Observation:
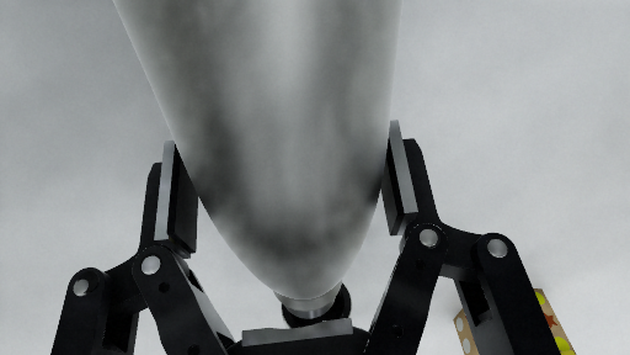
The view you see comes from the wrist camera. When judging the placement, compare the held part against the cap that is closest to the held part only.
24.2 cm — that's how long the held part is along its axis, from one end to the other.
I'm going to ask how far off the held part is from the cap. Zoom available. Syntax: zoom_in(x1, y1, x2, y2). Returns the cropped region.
zoom_in(200, 135, 420, 355)
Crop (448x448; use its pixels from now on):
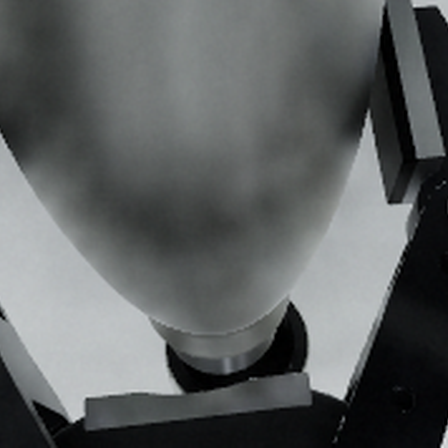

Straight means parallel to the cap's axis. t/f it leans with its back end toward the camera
true

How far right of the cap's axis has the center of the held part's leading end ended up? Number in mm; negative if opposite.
-4
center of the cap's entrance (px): (236, 339)
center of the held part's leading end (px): (221, 319)
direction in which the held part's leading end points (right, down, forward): [0.05, 0.65, 0.76]
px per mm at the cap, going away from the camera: 3.2
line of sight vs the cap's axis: 28 deg
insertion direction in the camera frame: [0.05, 0.71, 0.70]
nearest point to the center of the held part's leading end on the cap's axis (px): (234, 324)
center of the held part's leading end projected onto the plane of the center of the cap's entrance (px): (223, 334)
